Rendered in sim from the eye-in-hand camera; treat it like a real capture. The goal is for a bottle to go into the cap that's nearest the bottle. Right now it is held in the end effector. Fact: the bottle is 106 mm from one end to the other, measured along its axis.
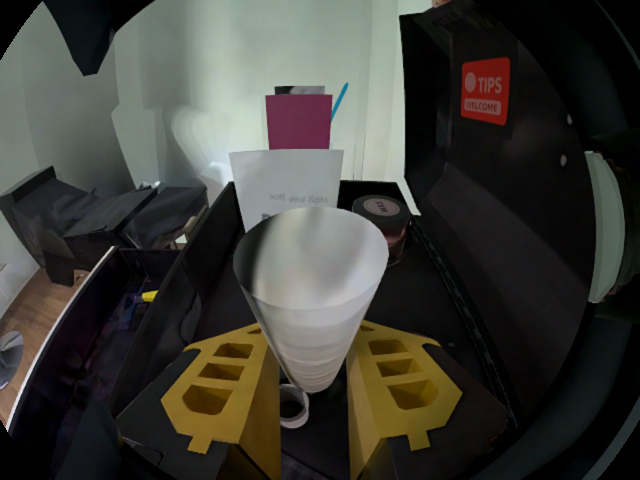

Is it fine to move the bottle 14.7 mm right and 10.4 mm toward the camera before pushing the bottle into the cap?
No. That move goes the wrong way. Tilt the bottle's upper end 9° away from the camera, pivoting on its bottom. Shift the bottle 14.7 mm left and 10.4 mm toward the camera. Then guide it straight in.
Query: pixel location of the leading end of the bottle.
[310, 380]
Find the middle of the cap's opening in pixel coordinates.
[287, 402]
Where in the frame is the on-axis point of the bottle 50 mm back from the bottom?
[311, 349]
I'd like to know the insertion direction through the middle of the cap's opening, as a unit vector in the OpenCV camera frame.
[-0.02, 0.82, 0.58]
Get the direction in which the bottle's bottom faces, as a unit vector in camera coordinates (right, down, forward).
[-0.03, 0.72, 0.70]
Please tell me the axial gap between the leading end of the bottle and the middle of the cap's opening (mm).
5.0 mm
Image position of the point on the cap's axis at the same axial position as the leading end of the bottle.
[286, 400]
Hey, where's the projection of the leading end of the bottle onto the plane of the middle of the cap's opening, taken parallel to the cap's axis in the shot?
[311, 383]
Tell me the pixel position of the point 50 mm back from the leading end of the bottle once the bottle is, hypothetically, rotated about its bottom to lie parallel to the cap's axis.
[309, 331]
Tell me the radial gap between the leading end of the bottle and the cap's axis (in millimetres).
18.0 mm
